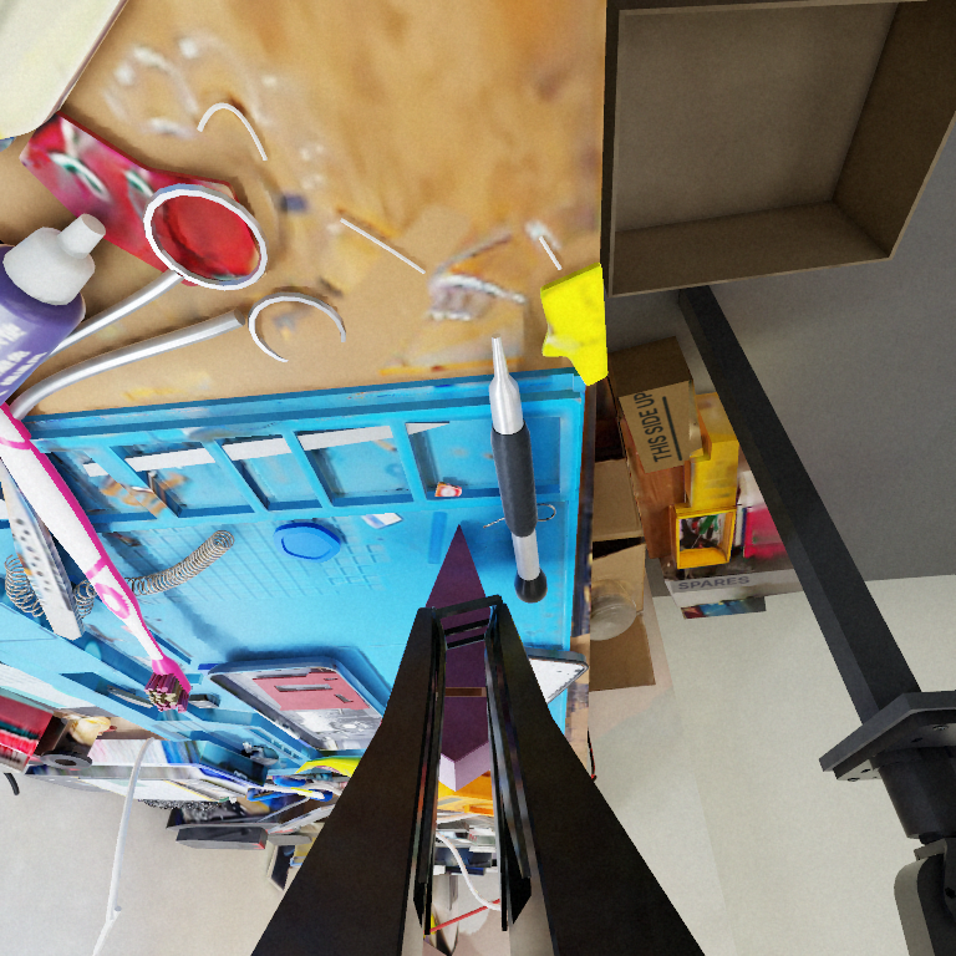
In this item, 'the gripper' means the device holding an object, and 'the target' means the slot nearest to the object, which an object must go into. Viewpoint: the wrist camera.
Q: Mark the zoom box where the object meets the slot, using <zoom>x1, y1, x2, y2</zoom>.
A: <zoom>390, 540, 580, 730</zoom>
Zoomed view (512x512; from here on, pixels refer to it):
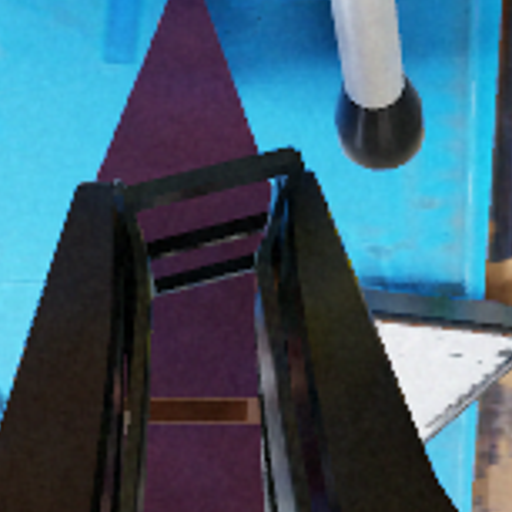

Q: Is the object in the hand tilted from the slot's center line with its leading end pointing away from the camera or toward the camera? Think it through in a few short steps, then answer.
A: If it were straight, the object would be seen about 23° from end-on
It's seen about 14° from end-on
Its tail end leans 23 - 14 = 9° toward the camera, so its leading end points away from the camera
Answer: Away

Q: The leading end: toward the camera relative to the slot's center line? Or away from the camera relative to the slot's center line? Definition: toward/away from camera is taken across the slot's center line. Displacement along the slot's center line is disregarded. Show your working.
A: Leading end at (209, 275), slot at (177, 410)
Gap along the axis ≈ 32.0 mm
Pushed straight in, it lands at (207, 388)
Its miss has a component of 21.6 px away from the camera
Scale that way ≈ 8.74 px/mm
Offset = 21.6 / 8.74 = 2.5 mm
Answer: Away

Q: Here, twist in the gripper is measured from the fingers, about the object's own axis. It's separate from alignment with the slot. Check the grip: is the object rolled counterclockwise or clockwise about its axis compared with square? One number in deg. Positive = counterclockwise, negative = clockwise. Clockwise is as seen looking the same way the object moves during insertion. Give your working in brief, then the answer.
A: Across its leading end, its midline runs from (141, 293) to (277, 257)
Square in the fingers, that would run from (139, 276) to (279, 274)
So it's rolled about 14° counterclockwise
Answer: 14

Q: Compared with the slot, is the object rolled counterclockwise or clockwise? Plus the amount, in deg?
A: 15° counterclockwise

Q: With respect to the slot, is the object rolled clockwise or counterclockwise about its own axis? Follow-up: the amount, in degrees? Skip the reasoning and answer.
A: 15° counterclockwise

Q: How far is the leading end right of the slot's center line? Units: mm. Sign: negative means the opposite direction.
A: 3.6

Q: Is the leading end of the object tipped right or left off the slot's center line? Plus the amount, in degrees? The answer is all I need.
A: 0°
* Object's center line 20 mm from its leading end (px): (211, 218)
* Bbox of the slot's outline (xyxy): [107, 399, 247, 421]
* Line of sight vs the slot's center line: 18°
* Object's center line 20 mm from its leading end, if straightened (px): (211, 183)
